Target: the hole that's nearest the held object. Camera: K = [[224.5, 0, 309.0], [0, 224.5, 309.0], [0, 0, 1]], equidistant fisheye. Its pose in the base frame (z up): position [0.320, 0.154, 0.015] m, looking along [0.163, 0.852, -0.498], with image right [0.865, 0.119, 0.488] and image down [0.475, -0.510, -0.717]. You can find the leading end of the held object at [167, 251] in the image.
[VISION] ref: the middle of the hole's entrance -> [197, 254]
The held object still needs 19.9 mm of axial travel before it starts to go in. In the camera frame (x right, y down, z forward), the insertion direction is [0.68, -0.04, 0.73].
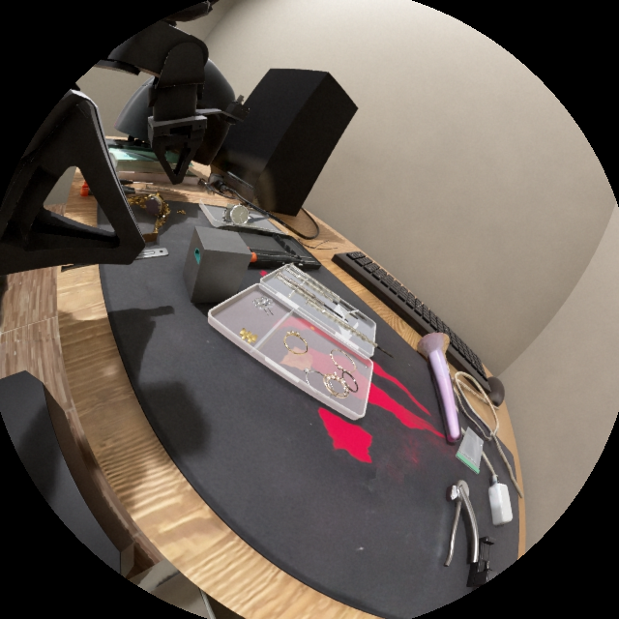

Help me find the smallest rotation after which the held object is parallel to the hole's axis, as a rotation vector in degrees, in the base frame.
[-3, 2, -11]
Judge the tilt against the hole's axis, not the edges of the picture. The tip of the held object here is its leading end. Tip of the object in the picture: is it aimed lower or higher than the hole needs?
higher
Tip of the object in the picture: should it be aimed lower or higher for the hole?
lower
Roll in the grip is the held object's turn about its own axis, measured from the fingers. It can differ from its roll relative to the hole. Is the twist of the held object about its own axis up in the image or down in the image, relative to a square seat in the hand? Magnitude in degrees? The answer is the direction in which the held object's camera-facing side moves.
Can't tell exactly from this view: somewhere between 9° up and 30° down. I'd look again from closer, or from another side.
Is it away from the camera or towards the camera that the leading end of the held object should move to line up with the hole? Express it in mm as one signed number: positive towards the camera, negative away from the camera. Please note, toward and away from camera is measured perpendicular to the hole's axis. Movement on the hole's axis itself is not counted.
-1.9
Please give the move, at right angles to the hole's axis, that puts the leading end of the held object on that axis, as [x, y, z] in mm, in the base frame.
[-1.1, 1.0, -1.4]
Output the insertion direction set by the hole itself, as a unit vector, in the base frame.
[0.69, 0.72, 0.00]
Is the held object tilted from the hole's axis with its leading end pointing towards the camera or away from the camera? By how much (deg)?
Away, 8°
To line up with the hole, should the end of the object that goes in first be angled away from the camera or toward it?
toward
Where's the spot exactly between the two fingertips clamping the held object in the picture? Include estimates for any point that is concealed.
[136, 250]
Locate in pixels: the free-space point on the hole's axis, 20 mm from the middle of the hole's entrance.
[166, 252]
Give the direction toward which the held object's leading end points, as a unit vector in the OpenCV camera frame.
[0.60, -0.21, 0.77]
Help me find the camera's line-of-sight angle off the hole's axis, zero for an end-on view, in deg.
72°
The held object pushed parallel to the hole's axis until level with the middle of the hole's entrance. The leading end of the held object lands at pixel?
[198, 253]
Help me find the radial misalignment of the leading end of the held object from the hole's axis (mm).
2.0 mm
